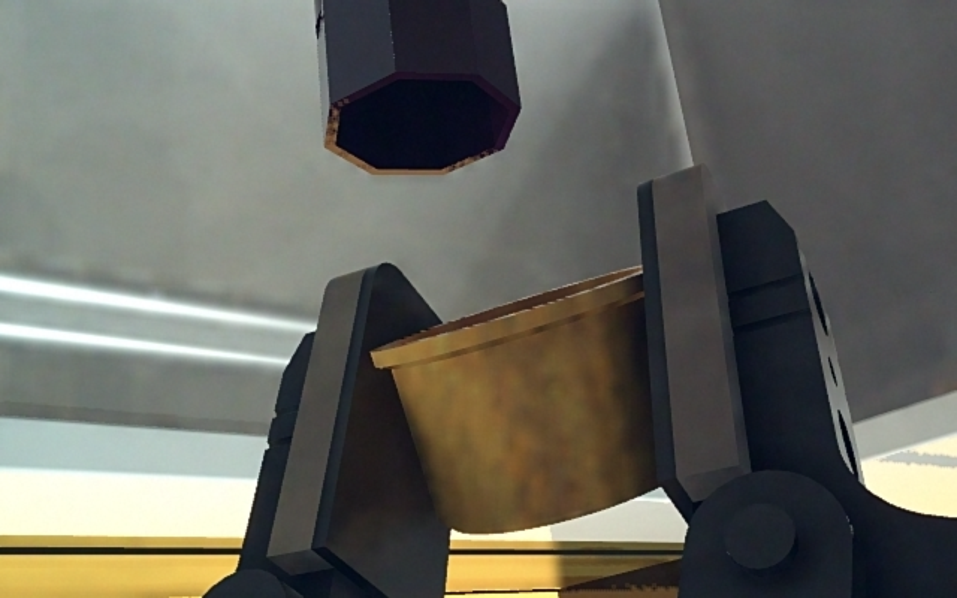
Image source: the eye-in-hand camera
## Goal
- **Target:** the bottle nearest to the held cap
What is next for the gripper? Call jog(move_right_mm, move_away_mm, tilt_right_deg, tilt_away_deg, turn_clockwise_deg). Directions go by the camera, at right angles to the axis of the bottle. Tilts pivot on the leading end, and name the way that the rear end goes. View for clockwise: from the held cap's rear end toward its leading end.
jog(-8.9, 13.5, -10, -23, 0)
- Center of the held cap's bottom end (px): [519, 305]
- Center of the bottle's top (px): [421, 128]
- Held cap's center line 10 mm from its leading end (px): [547, 395]
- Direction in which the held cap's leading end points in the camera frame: [-0.29, -0.96, -0.02]
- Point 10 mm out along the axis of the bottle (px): [428, 196]
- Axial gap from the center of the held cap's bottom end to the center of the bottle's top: 31.3 mm
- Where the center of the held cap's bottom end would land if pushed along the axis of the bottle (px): [486, 58]
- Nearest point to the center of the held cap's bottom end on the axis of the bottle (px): [445, 355]
